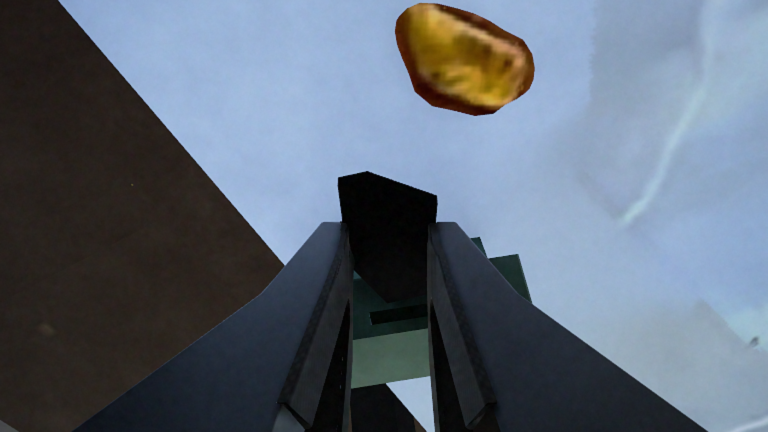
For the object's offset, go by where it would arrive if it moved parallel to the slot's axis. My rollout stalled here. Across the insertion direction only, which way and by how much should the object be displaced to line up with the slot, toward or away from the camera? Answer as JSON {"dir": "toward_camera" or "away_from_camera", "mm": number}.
{"dir": "toward_camera", "mm": 2}

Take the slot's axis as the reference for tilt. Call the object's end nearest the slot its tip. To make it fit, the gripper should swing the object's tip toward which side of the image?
Left

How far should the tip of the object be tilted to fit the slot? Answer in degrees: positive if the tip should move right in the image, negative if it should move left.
-4°

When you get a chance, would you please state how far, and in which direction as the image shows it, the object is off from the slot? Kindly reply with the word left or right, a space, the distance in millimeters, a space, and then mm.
left 2 mm

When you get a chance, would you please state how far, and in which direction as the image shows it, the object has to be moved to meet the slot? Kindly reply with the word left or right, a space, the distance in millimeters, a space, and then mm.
right 2 mm

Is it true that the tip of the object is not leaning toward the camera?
No

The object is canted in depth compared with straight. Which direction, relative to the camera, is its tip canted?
Toward the camera

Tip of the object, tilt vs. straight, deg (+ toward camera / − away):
8°

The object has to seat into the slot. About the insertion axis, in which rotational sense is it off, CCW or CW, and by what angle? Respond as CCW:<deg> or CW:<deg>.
CW:7

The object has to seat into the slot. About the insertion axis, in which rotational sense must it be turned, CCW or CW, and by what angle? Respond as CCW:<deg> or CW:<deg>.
CCW:7

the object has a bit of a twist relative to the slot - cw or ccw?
cw
